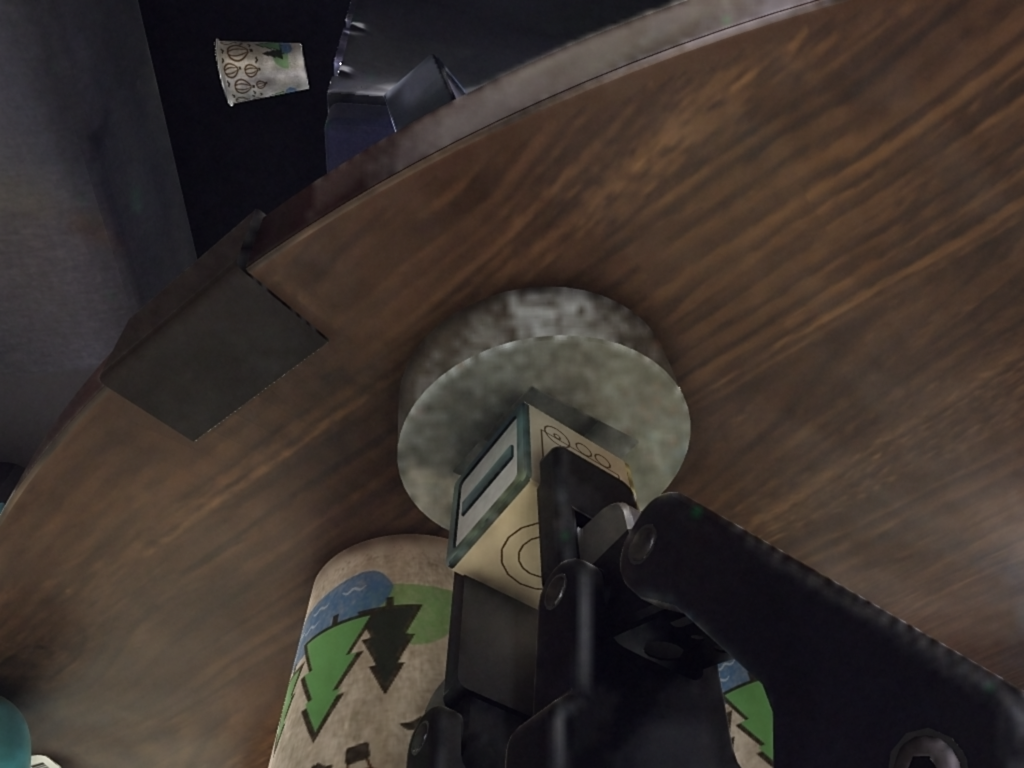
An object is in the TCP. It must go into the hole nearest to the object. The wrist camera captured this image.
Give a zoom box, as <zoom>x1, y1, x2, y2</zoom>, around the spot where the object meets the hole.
<zoom>300, 200, 660, 560</zoom>
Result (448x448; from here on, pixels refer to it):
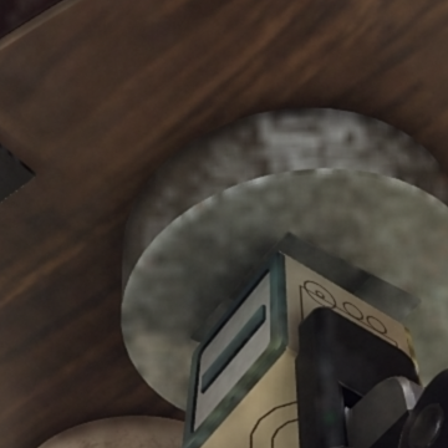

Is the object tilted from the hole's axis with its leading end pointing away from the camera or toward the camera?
away

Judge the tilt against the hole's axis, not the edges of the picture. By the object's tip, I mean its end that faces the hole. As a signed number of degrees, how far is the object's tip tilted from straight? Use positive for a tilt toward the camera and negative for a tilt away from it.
-10.9°

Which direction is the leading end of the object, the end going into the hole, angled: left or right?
right

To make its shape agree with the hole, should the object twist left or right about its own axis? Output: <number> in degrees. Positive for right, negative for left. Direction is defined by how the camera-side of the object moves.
1.0

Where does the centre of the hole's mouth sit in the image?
(306, 319)

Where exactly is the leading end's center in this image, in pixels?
(299, 340)

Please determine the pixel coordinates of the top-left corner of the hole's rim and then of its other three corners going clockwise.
(287, 230), (423, 300), (322, 394), (189, 338)

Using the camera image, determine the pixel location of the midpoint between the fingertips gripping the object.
(300, 401)

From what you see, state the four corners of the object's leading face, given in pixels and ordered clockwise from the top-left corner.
(277, 247), (410, 326), (319, 422), (191, 352)

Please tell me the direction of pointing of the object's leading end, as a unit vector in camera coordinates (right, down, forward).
[0.00, -0.49, 0.87]

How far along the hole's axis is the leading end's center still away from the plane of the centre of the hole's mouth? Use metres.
0.006 m

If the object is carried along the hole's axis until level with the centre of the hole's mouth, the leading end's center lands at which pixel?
(296, 319)
